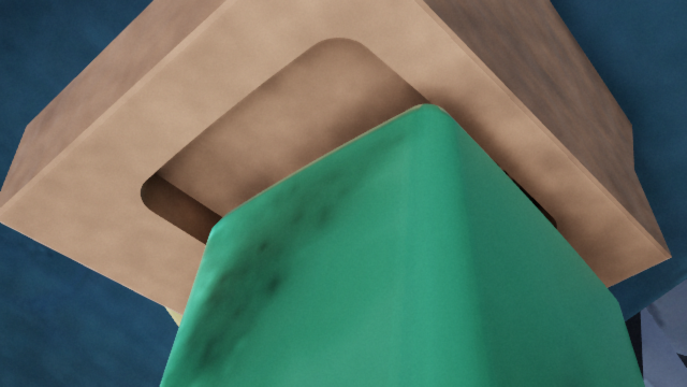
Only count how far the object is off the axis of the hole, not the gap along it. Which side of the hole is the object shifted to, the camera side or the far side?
The far side, 7.4 mm.
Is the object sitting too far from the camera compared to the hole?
Yes
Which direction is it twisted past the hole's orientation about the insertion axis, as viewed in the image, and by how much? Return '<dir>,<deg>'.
clockwise,3.0
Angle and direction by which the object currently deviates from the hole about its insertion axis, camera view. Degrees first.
3.0° clockwise
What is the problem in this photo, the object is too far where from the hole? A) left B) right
B
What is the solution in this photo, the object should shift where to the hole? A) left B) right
A
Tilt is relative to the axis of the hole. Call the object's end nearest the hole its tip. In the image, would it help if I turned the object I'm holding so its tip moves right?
No
